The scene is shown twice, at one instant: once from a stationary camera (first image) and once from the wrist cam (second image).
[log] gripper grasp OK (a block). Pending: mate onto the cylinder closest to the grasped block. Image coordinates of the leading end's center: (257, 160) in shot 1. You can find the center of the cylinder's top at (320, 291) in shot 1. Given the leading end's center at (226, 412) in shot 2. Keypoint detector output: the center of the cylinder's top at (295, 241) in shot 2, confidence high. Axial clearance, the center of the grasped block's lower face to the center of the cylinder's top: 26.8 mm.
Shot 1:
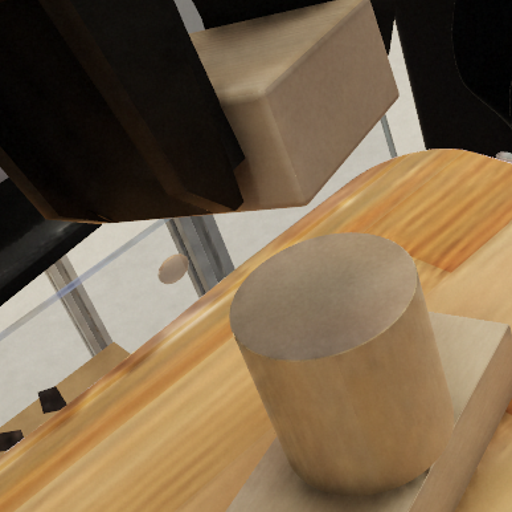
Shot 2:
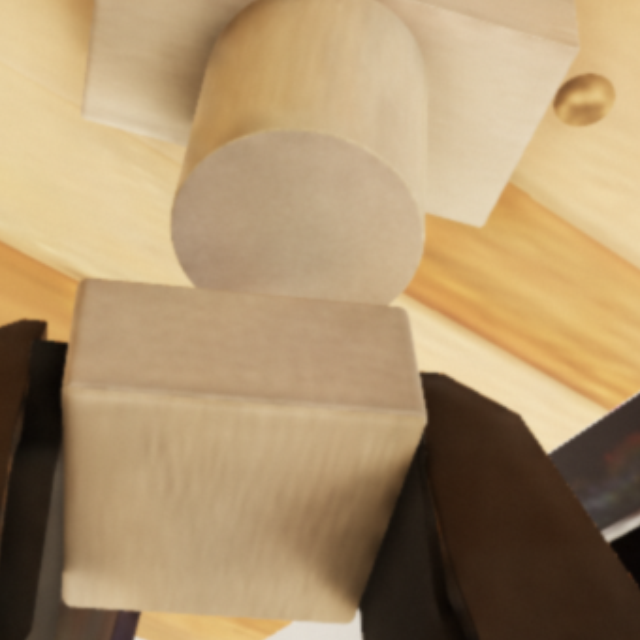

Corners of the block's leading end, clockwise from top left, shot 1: (106, 226), (219, 124), (403, 96), (308, 209)
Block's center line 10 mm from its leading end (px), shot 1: (230, 90)
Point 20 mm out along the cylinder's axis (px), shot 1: (282, 183)
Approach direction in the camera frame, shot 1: [0.30, 0.76, 0.57]
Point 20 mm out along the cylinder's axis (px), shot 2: (278, 367)
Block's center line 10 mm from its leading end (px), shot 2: (226, 486)
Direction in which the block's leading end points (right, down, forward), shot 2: [-0.01, -0.75, 0.66]
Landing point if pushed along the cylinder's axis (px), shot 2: (256, 238)
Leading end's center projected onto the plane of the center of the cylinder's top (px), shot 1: (311, 312)
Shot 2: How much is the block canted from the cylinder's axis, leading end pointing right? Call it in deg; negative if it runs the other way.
-7.1
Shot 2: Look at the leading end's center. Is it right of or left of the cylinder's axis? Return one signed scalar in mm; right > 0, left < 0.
-5
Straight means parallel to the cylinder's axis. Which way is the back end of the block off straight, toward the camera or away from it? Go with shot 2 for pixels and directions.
Toward the camera, by 5.9°.
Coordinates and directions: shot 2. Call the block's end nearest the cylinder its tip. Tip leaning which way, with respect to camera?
Away from the camera.
